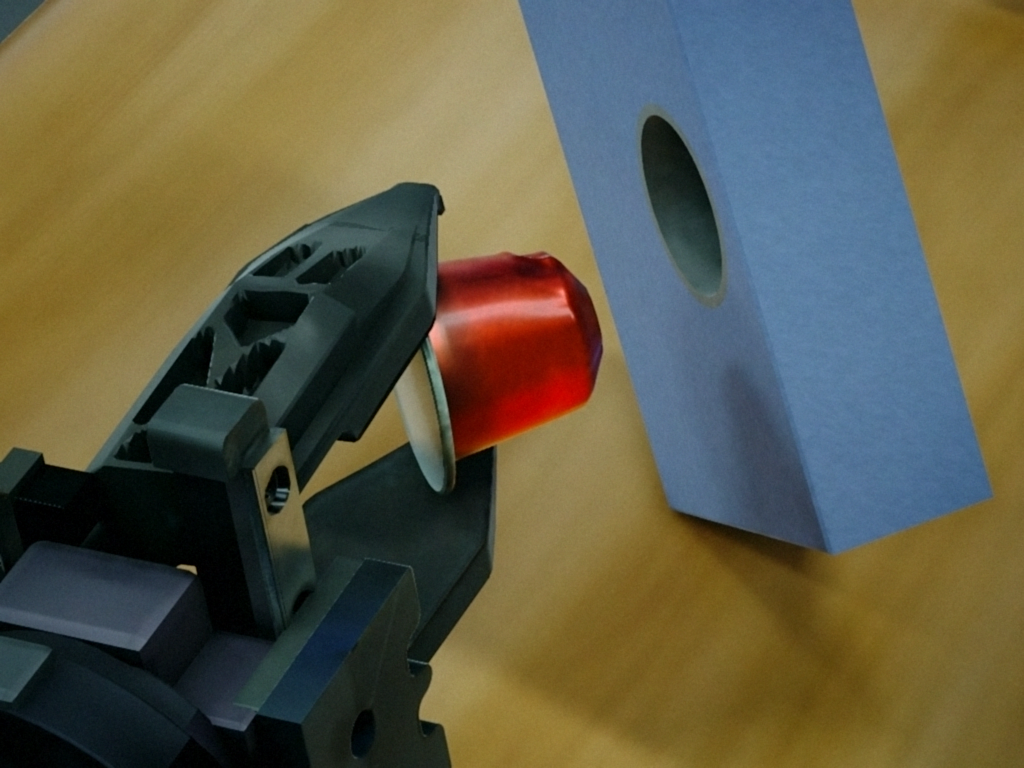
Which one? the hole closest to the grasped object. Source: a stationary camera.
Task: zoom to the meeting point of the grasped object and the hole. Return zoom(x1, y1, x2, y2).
zoom(290, 0, 900, 610)
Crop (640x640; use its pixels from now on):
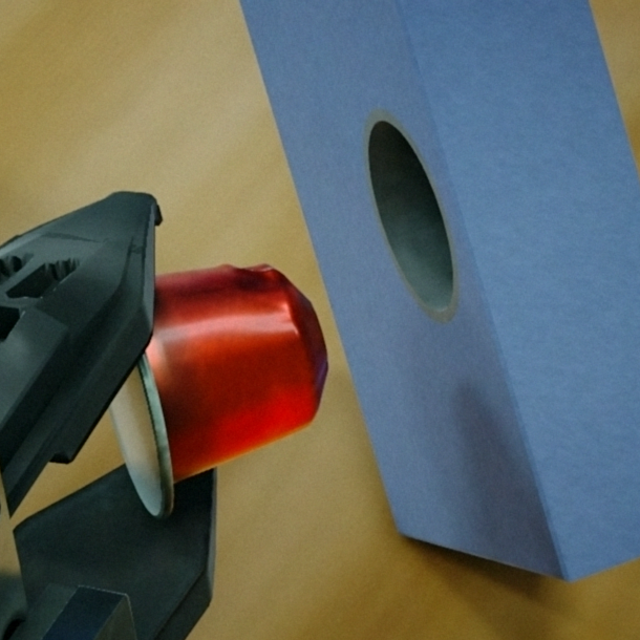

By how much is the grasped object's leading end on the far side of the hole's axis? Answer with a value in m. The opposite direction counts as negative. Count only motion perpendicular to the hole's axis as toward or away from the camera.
-0.0048

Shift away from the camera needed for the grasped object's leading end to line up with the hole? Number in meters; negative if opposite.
0.0048

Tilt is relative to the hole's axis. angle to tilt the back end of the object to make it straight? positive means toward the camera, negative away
+4°

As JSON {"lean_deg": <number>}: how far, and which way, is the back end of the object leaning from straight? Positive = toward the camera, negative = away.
{"lean_deg": -4}

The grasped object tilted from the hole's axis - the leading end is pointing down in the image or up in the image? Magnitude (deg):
Down, 4°

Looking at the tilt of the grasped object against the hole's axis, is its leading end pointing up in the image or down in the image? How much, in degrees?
Down, 4°

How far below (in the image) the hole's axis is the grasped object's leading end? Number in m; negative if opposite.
0.0115

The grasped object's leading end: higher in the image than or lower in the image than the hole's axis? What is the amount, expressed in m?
Lower, 0.0115 m

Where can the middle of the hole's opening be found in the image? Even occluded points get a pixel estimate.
x=410, y=216

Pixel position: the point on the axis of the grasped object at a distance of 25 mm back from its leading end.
x=139, y=383

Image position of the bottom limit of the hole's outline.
x=442, y=311

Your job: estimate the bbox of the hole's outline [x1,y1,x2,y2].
[368, 120, 453, 311]

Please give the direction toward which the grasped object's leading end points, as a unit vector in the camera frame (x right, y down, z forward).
[0.95, -0.25, 0.17]

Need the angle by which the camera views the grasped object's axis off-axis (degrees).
79°

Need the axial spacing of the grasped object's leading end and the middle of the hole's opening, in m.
0.0196 m

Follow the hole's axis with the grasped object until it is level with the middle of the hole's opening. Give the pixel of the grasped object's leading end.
x=447, y=292

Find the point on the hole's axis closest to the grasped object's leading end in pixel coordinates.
x=279, y=260
